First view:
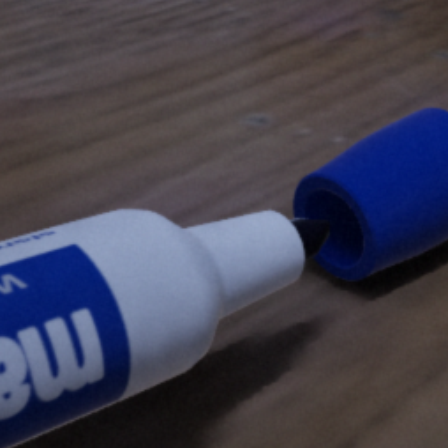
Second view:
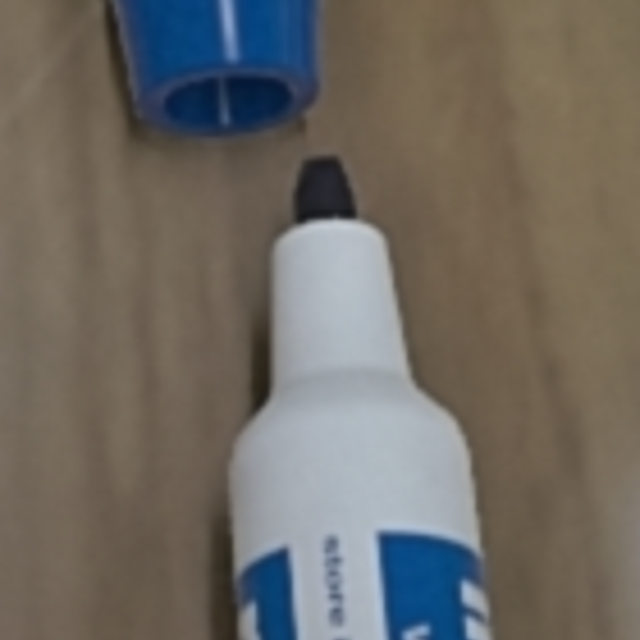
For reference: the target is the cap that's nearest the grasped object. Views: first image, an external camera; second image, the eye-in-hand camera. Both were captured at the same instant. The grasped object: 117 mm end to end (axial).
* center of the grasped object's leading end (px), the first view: (329, 231)
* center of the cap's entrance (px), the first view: (332, 229)
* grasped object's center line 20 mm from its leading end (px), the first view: (199, 278)
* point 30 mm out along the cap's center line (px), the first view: (148, 328)
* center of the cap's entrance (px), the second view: (227, 102)
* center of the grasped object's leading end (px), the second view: (312, 151)
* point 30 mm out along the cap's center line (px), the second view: (260, 456)
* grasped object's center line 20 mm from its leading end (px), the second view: (333, 380)
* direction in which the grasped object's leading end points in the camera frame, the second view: [-0.06, -0.91, 0.41]
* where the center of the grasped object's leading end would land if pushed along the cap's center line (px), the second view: (304, 69)
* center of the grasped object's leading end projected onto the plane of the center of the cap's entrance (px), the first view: (368, 211)
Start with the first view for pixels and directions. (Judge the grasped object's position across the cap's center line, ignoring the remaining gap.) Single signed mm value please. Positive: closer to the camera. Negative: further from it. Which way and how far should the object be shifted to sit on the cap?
-8.3
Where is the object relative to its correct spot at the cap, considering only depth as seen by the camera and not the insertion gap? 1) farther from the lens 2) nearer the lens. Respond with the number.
2
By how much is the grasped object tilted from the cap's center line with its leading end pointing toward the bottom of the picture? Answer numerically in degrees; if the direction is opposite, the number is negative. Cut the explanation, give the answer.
6
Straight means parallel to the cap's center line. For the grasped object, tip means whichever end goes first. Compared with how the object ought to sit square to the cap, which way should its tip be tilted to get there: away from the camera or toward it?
Toward it
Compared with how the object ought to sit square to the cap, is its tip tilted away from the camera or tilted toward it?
Away from the camera
